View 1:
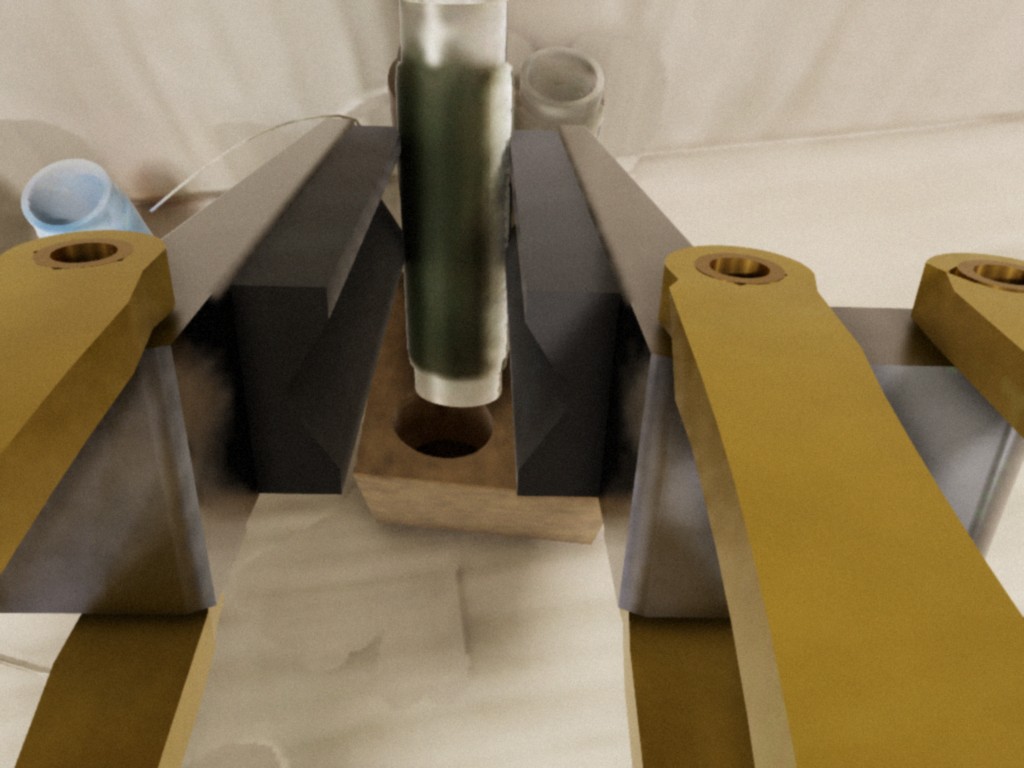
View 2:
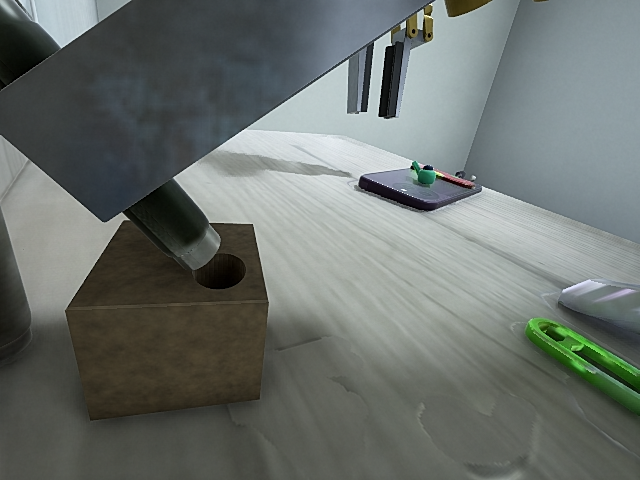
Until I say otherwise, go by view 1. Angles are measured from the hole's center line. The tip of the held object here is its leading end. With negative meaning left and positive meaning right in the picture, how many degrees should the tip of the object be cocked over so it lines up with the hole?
4°

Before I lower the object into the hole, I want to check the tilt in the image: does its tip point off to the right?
No

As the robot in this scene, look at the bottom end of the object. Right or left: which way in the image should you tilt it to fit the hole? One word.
right

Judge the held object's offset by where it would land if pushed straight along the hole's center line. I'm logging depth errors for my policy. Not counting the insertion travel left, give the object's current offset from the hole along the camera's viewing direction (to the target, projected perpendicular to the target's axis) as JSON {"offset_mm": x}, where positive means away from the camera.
{"offset_mm": 4.0}

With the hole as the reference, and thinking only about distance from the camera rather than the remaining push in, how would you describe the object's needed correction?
Closer to the camera

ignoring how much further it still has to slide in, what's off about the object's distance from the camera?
it's too far

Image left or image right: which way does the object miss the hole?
Image right

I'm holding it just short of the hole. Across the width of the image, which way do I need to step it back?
To the left.

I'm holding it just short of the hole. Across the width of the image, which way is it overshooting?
To the right.

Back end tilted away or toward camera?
away
